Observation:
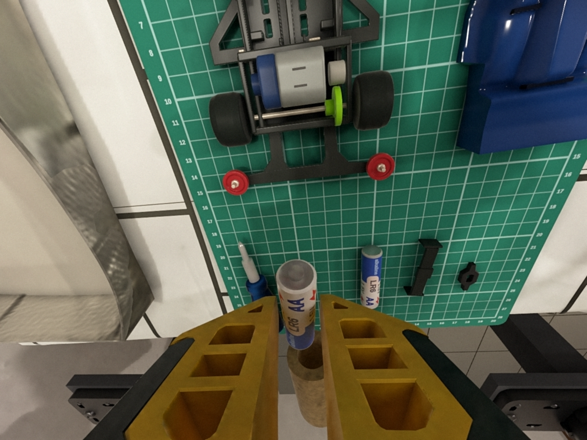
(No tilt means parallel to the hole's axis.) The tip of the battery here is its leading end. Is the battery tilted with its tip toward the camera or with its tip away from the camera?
It's tilted 14° with its tip away from the camera.
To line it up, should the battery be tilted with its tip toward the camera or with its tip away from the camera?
Tilt it 14° with its tip toward the camera.
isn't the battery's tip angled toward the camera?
no
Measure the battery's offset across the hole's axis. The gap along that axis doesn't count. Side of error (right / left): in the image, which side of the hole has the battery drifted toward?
Left
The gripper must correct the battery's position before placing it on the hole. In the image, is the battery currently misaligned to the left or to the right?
To the left
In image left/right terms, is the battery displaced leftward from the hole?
Yes
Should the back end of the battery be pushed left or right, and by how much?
Left, 3°
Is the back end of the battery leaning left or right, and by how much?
Right, 3°
